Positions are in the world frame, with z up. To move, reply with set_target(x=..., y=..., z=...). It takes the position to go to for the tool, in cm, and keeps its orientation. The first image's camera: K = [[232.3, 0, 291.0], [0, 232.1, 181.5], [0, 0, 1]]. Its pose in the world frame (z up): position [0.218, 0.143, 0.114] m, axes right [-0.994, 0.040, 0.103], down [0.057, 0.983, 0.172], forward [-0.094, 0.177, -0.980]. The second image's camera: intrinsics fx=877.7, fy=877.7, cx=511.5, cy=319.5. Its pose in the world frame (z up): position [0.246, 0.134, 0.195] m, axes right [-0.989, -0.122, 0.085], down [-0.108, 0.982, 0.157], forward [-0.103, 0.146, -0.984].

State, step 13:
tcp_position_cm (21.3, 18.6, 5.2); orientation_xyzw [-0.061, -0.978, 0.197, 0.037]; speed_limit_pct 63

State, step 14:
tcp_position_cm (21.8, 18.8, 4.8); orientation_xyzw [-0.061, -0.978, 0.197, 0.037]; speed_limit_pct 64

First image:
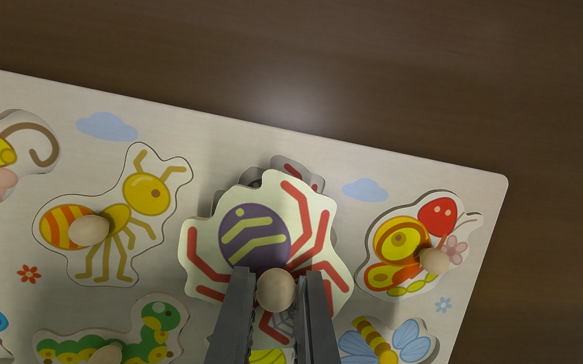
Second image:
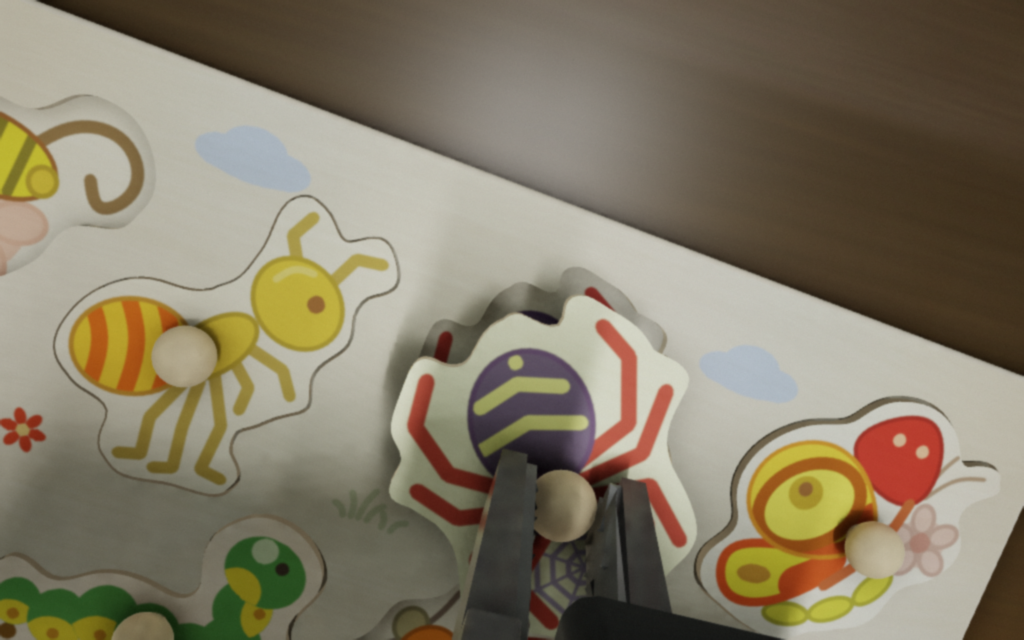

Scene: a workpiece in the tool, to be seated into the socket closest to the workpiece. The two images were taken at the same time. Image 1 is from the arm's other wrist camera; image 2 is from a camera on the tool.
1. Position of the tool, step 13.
(21.3, 18.6, 5.2)
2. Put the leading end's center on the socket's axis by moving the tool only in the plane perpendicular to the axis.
set_target(x=21.4, y=18.6, z=4.8)
